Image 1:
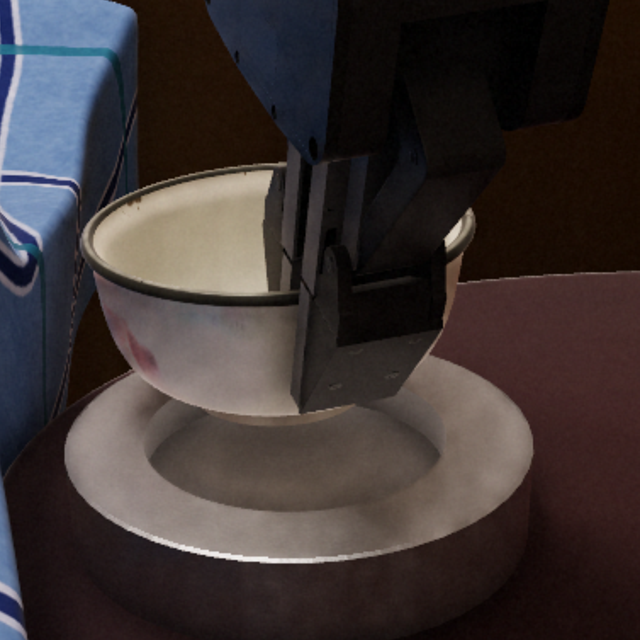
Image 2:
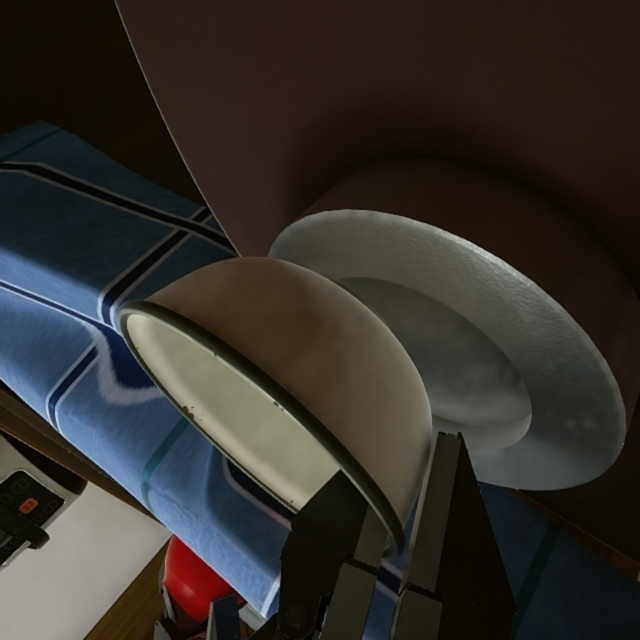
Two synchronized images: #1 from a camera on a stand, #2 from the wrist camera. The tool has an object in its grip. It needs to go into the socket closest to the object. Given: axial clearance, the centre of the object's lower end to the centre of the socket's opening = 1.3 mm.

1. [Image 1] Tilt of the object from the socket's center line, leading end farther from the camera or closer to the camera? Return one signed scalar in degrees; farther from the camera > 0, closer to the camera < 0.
-1
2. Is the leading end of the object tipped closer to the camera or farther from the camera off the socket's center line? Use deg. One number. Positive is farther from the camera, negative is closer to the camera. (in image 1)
-1
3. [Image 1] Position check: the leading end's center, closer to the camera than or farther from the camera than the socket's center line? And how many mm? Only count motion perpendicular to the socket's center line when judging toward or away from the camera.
27 mm farther
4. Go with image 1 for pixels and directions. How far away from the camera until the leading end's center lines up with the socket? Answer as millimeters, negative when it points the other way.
-27
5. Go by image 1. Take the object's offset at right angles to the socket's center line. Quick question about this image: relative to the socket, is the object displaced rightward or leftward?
It's displaced leftward.
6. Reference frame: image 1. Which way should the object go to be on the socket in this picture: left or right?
right
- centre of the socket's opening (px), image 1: (291, 433)
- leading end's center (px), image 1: (277, 386)
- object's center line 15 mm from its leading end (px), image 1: (276, 339)
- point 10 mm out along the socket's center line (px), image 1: (290, 401)
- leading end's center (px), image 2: (340, 331)
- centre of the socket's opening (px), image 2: (405, 371)
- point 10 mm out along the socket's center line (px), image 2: (391, 392)
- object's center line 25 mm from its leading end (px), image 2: (297, 381)
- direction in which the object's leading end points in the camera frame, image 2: [0.59, -0.65, 0.47]
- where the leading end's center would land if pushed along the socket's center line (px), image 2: (342, 329)
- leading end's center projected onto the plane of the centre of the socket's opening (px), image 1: (277, 389)
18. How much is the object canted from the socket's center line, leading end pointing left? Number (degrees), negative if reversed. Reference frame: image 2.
-1
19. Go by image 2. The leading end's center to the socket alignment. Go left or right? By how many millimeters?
27 mm right
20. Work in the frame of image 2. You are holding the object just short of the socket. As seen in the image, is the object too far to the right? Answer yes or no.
No
